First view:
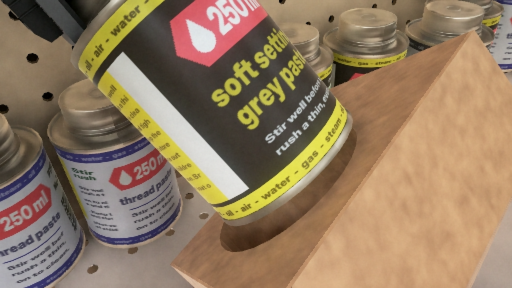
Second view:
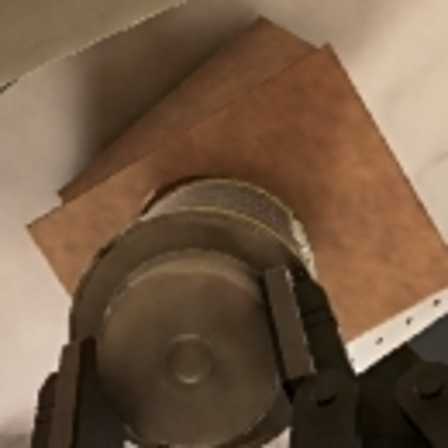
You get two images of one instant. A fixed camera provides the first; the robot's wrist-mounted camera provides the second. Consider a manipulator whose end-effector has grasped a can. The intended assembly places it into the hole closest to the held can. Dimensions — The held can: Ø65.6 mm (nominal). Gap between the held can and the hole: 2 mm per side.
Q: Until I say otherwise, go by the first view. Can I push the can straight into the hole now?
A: No. Shift the can 5.1 mm to the left. Then push it straight in.
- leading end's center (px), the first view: (284, 164)
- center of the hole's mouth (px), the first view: (284, 183)
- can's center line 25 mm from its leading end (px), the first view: (244, 118)
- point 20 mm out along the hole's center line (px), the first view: (251, 147)
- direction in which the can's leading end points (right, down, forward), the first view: [0.65, 0.73, 0.21]
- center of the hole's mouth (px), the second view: (209, 270)
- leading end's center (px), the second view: (221, 270)
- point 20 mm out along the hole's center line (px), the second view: (203, 284)
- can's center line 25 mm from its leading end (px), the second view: (215, 286)
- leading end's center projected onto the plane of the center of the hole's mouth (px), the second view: (223, 266)
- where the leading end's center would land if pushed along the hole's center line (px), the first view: (293, 174)
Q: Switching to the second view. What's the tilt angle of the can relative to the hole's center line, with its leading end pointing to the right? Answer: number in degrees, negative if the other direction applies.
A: -1
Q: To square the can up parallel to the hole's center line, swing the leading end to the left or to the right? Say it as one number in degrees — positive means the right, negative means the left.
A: 1
